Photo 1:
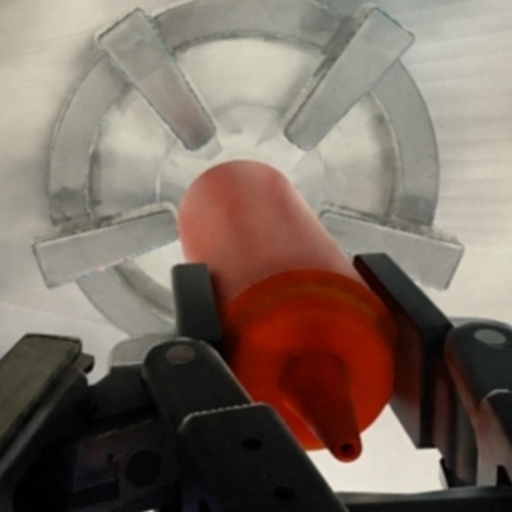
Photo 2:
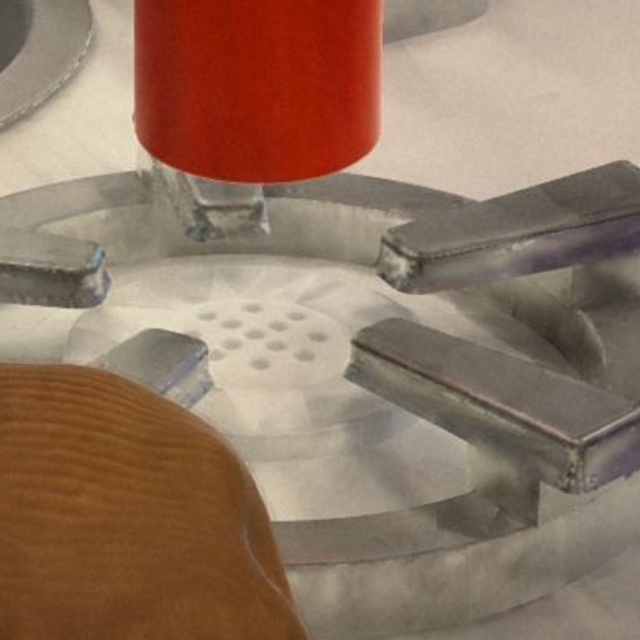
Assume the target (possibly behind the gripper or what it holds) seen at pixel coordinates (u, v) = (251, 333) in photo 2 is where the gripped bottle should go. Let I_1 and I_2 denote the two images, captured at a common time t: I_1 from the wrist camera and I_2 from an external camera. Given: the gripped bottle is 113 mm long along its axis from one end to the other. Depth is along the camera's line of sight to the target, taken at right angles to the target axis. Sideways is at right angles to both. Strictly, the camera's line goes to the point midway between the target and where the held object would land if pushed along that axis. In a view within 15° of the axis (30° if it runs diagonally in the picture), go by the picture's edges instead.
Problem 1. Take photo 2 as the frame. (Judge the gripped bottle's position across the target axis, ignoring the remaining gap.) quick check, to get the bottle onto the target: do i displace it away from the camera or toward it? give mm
away from the camera, 6.9 mm
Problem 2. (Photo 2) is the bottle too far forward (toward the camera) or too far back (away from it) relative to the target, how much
too far forward, 6.9 mm
